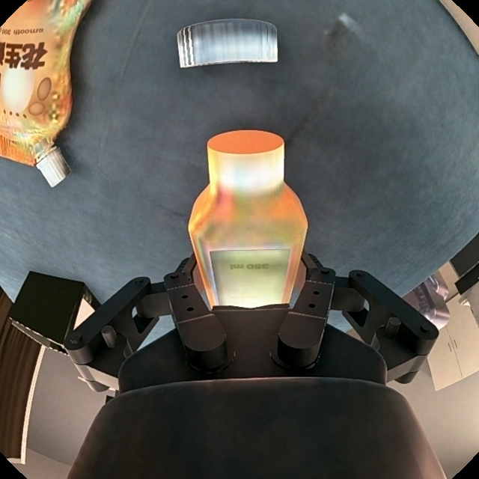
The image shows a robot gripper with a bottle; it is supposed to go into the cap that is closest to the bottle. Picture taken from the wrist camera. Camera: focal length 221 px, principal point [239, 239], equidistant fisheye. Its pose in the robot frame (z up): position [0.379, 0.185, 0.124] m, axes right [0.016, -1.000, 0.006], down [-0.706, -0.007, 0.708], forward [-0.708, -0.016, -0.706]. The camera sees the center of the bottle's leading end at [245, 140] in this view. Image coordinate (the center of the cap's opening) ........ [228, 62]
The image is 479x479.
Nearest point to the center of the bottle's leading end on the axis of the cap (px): [233, 133]
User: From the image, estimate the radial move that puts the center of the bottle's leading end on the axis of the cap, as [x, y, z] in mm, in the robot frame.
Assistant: [-0.4, 5.5, -10.2]
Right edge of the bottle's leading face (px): [283, 139]
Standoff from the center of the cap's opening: 34.7 mm
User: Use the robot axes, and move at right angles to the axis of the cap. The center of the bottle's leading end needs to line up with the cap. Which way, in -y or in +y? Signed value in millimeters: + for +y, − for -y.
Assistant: 5.5
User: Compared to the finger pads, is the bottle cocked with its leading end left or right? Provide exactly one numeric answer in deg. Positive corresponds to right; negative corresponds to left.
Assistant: 0
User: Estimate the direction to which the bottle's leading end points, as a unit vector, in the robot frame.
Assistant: [1.00, 0.06, -0.01]
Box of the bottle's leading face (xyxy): [207, 130, 283, 154]
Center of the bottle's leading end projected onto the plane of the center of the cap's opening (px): [242, 61]
